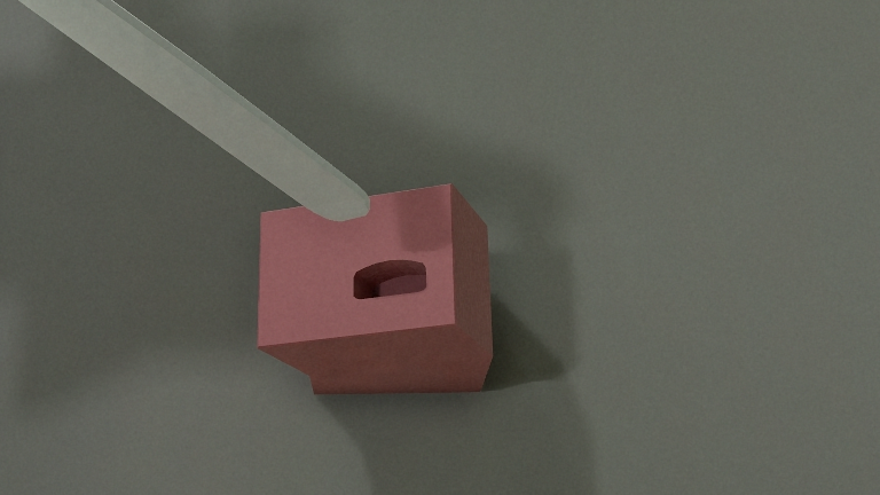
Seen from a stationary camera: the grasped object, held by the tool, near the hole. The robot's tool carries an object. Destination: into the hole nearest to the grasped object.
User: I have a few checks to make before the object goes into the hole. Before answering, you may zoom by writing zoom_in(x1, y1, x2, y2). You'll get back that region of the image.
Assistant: zoom_in(270, 30, 620, 380)
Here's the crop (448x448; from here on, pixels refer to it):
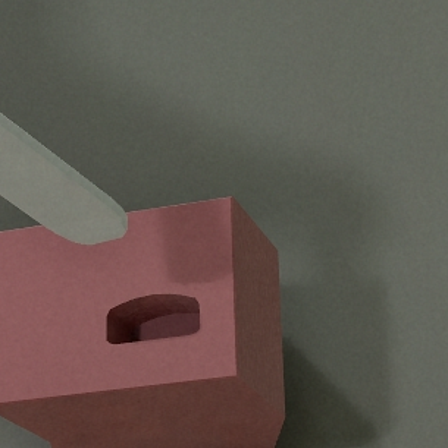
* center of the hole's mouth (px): (152, 317)
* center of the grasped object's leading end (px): (107, 234)
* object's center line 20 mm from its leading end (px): (24, 174)
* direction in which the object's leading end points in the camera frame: [0.49, 0.38, 0.78]
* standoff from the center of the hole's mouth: 30 mm
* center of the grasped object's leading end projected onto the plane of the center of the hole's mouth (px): (176, 296)

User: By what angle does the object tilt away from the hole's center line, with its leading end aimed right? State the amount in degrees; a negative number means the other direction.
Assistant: 11

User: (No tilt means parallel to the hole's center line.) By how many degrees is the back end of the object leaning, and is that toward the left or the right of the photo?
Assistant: 11°, toward the left.

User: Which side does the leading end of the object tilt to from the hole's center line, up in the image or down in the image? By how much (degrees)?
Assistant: down, 6°

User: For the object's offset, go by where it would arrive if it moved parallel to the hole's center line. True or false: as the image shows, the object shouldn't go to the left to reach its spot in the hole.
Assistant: False

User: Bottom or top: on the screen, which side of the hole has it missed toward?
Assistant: top

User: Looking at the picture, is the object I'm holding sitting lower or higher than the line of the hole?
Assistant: higher
